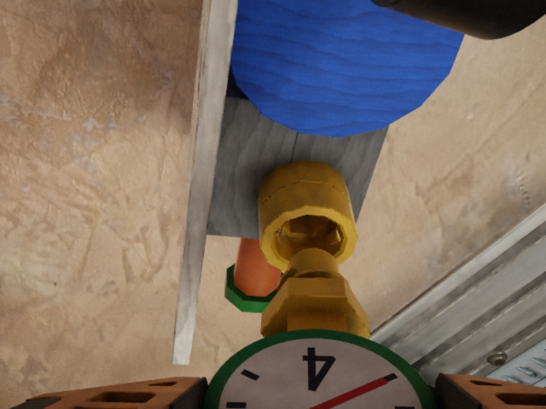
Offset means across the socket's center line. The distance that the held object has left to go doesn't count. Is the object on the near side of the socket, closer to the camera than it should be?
Yes
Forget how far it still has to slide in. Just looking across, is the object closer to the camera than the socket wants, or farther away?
closer
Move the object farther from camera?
Yes
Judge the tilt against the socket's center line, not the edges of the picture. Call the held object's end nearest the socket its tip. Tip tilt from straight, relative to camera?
12° away from the camera.
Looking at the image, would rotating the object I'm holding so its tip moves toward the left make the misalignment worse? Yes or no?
No
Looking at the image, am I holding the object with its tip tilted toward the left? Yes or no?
No
